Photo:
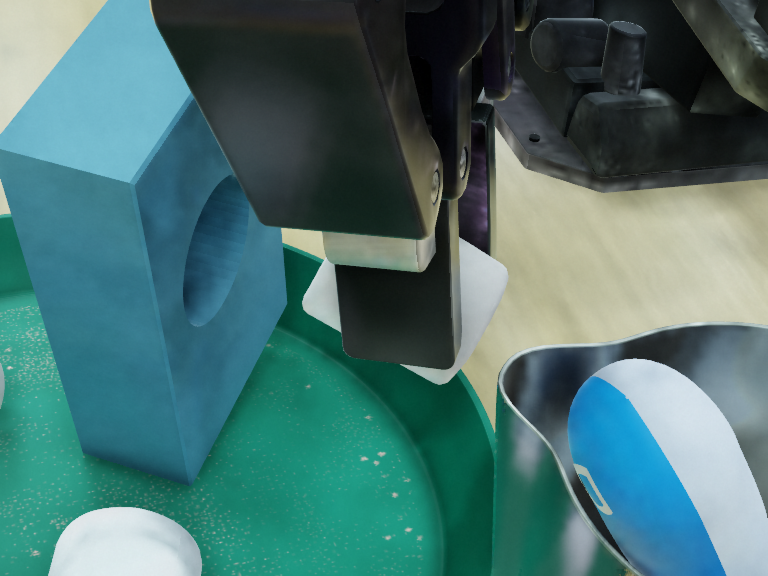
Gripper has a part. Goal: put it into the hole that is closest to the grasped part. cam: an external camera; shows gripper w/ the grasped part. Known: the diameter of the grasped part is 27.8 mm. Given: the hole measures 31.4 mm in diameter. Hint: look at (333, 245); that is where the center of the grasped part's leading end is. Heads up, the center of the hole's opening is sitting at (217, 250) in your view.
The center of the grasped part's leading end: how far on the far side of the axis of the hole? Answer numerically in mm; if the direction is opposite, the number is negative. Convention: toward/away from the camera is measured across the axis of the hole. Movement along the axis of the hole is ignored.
-4.4

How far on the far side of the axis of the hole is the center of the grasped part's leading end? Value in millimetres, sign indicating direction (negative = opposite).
-4.4

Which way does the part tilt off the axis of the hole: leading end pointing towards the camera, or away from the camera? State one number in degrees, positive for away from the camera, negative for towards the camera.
-16

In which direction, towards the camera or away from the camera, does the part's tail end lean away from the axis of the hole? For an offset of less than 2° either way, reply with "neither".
away

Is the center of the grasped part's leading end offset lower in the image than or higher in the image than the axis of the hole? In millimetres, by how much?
higher, 7.0 mm

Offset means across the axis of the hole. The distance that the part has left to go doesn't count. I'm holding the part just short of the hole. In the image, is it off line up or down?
up
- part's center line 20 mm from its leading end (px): (422, 296)
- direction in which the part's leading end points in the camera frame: [-0.86, -0.50, -0.06]
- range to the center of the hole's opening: 26.7 cm
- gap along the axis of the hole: 24.2 mm
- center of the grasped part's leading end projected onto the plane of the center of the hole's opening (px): (219, 215)
